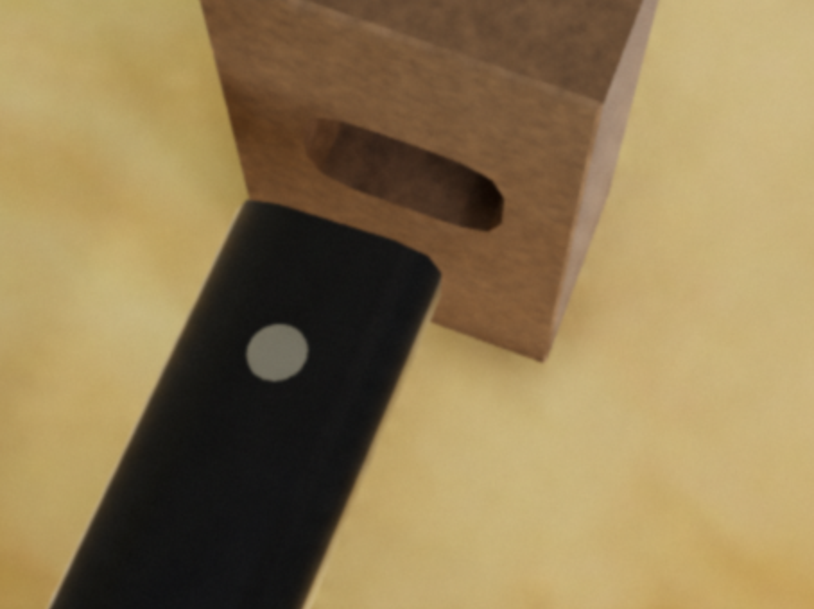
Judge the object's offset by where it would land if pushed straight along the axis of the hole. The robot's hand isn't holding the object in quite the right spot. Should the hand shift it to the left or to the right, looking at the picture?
It should shift it to the right.
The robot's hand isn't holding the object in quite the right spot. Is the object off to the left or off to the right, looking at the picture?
It's off to the left.
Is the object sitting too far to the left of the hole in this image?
Yes
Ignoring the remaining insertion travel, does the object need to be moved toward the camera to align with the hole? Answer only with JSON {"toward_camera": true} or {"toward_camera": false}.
{"toward_camera": false}
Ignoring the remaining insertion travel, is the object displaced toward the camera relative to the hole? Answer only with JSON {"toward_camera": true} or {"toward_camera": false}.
{"toward_camera": true}
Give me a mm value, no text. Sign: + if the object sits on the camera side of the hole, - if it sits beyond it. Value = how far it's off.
9
